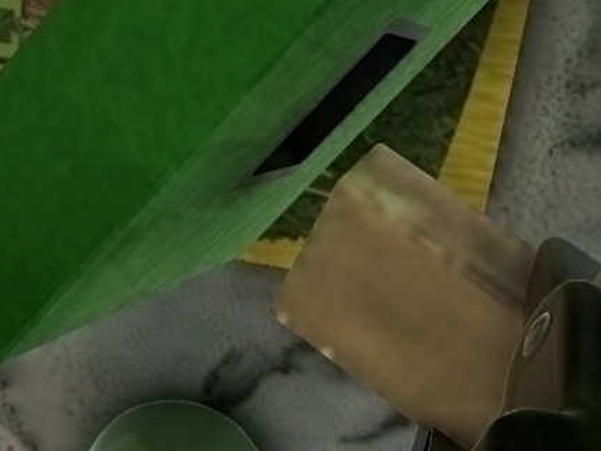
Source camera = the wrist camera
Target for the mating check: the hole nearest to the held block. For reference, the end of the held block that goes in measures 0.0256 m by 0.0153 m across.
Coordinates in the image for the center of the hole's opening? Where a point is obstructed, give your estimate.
(339, 105)
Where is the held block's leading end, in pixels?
(323, 224)
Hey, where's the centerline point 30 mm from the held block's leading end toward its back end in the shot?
(503, 349)
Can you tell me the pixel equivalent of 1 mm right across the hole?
6.4
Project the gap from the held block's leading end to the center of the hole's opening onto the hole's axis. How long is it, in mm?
12.6 mm
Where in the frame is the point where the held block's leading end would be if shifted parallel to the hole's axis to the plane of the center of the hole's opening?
(267, 160)
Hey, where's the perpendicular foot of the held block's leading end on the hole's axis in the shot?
(394, 164)
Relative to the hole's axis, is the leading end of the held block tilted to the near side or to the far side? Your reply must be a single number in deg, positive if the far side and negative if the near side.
0
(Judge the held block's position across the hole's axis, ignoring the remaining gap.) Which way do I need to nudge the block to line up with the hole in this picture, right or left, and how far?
Right, 13.6 mm
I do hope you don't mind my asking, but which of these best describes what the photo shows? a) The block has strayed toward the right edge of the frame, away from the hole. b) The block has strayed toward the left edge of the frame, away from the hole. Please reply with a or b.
b
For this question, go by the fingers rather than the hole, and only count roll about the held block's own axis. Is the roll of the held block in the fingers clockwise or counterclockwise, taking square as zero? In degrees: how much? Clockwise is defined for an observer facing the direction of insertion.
counterclockwise, 15°
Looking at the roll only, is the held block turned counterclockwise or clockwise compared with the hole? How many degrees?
counterclockwise, 15°
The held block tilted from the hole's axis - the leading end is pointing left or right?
left
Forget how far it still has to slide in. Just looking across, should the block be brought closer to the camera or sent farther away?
farther away
